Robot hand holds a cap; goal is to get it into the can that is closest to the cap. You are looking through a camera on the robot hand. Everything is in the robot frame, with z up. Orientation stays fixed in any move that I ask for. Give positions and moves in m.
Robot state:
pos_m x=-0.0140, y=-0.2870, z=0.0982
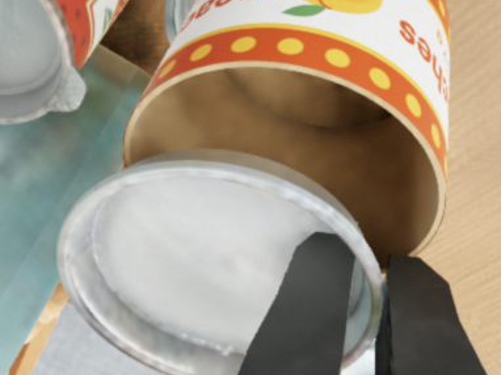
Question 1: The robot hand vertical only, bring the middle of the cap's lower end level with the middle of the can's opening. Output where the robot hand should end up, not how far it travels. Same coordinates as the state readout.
x=-0.0140, y=-0.2870, z=0.0918
